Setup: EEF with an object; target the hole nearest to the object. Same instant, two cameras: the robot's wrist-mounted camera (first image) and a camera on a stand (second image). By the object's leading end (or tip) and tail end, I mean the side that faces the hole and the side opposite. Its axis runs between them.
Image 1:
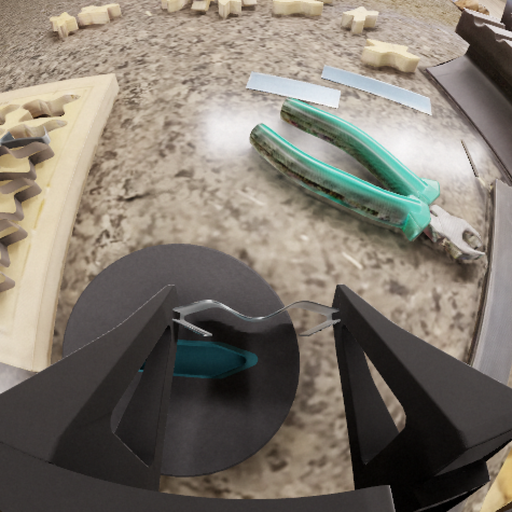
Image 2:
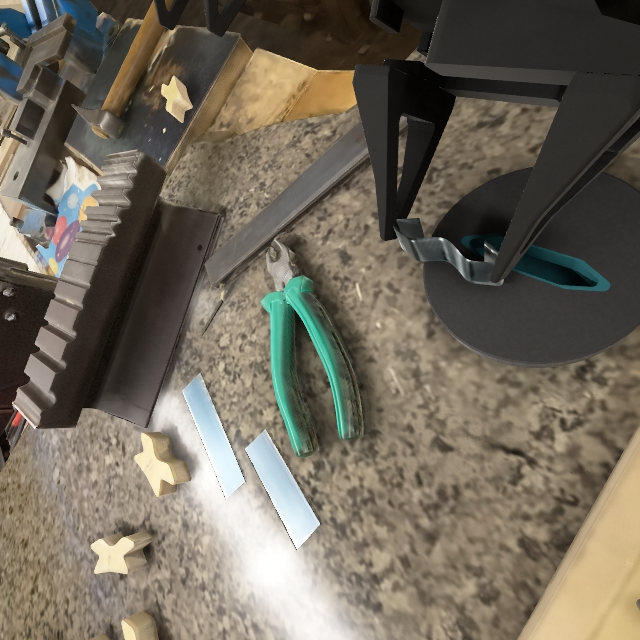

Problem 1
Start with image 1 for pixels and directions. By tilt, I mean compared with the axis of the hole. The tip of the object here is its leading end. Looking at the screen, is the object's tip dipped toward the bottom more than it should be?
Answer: No
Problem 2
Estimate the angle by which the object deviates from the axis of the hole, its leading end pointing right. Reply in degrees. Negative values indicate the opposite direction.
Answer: 1.6
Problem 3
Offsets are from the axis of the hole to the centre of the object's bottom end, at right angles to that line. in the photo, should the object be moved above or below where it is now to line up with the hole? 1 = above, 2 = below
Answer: 2
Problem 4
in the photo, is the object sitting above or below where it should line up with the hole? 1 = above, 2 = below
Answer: 1
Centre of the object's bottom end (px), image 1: (255, 321)
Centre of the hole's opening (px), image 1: (171, 357)
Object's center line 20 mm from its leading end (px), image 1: (256, 319)
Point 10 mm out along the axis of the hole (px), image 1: (166, 355)
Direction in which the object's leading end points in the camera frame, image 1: [0.00, 0.41, 0.91]
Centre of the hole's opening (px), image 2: (528, 259)
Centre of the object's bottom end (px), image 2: (448, 261)
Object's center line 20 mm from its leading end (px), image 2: (444, 242)
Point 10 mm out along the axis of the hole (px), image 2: (528, 251)
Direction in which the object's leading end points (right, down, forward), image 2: [0.40, 0.34, 0.85]
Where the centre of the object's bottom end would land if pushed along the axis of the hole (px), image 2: (449, 263)
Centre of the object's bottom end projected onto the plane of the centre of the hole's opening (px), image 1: (255, 323)
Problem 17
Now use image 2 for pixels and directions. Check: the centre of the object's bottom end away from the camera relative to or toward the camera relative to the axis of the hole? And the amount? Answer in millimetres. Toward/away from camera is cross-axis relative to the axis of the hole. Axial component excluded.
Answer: Away, 9.8 mm
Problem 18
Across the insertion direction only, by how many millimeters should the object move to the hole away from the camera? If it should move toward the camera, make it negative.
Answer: -9.8 mm
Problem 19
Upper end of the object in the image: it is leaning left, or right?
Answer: right
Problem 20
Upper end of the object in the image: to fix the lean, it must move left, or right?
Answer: left
